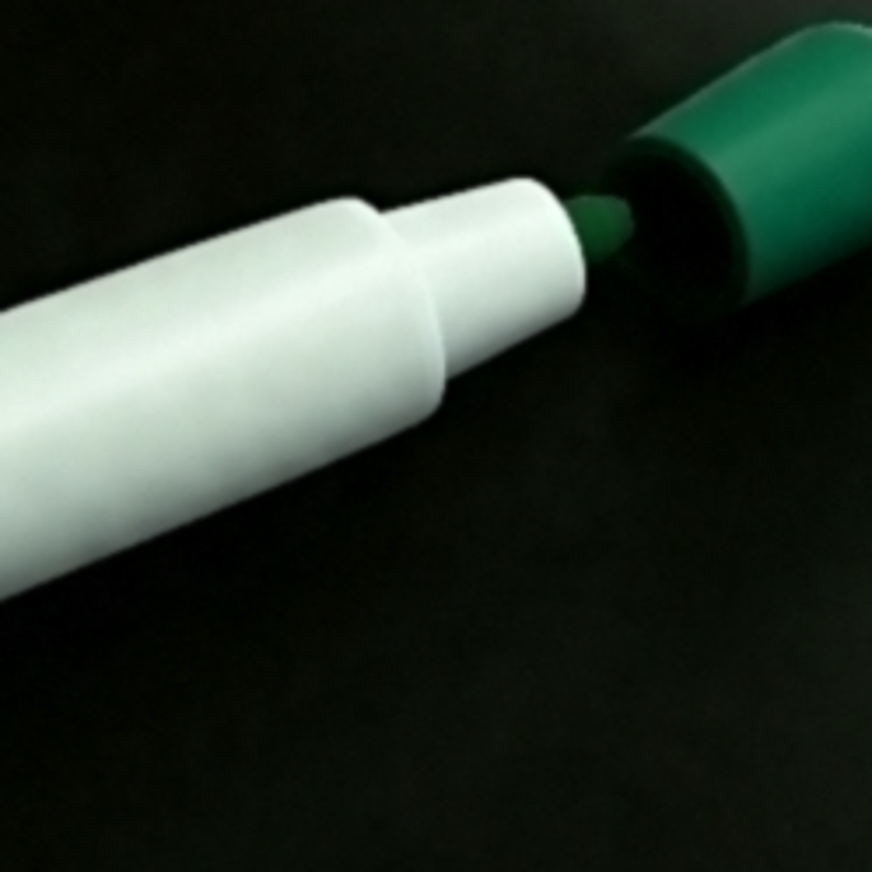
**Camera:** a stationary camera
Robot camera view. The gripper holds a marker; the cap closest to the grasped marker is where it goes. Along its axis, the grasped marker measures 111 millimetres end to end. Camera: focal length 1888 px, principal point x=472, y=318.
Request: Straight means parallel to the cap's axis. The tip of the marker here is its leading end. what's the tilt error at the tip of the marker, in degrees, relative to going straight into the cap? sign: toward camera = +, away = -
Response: +6.1°
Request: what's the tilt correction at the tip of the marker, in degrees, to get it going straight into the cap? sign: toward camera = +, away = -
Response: -6.1°
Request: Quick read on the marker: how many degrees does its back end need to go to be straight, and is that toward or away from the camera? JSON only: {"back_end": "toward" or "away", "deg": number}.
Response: {"back_end": "toward", "deg": 6.1}
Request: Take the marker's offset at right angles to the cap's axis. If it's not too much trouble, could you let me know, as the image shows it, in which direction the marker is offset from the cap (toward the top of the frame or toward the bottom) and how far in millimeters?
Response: Toward the top of the frame, 2.7 mm
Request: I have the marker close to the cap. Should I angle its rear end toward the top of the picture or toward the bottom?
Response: Bottom
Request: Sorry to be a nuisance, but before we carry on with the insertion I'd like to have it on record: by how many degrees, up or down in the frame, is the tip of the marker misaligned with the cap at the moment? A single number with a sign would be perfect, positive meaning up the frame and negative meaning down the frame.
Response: -7.1°
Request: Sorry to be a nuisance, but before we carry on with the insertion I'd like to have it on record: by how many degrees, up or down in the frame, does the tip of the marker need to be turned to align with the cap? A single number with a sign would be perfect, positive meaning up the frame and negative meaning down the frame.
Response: +7.1°
